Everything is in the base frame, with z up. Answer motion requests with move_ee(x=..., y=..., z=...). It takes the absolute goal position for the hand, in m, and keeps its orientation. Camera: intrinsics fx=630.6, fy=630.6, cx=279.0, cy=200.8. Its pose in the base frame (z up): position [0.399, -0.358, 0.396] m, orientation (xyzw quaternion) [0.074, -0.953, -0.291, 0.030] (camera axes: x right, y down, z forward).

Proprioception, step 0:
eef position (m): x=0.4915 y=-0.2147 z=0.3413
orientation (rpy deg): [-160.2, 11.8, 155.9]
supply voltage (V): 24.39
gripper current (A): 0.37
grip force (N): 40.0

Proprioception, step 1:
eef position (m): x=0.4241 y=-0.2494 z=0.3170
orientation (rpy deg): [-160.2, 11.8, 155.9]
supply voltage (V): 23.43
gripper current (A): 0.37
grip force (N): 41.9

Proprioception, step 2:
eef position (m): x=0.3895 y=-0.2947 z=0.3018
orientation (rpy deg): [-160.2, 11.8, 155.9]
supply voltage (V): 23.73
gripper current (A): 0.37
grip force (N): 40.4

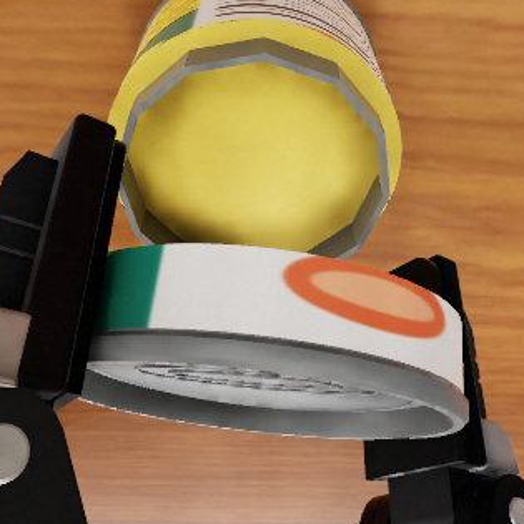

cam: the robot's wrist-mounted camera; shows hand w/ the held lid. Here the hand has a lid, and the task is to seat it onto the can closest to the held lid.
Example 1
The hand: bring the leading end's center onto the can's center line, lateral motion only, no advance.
move_ee(x=0.3920, y=-0.2990, z=0.3018)
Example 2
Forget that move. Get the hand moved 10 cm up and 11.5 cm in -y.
move_ee(x=0.3895, y=-0.4097, z=0.4018)
